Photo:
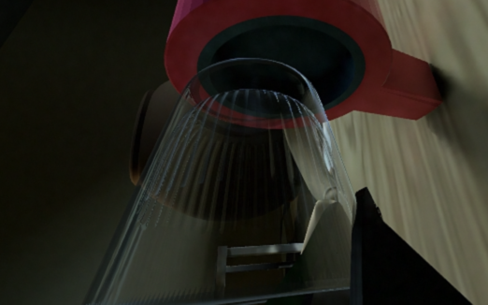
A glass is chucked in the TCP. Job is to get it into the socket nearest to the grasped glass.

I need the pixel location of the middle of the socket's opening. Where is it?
(284, 77)
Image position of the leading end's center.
(252, 94)
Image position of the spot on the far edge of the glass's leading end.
(254, 123)
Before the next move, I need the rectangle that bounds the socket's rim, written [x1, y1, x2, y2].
[209, 25, 354, 114]
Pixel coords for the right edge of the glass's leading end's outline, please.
(312, 94)
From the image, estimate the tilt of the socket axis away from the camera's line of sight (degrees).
53°
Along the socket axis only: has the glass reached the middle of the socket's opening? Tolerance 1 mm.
no
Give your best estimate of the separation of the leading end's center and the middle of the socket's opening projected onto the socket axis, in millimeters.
6.1 mm
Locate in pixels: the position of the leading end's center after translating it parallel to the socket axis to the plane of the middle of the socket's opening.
(253, 84)
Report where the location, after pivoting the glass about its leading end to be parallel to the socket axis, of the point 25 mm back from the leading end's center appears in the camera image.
(250, 144)
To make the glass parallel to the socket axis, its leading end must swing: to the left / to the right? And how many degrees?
0°
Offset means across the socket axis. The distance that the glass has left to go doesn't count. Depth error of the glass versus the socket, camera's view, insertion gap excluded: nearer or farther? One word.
farther
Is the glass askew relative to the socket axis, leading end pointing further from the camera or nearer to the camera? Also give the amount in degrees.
nearer, 1°
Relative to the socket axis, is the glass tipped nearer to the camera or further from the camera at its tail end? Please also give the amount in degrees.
further, 1°
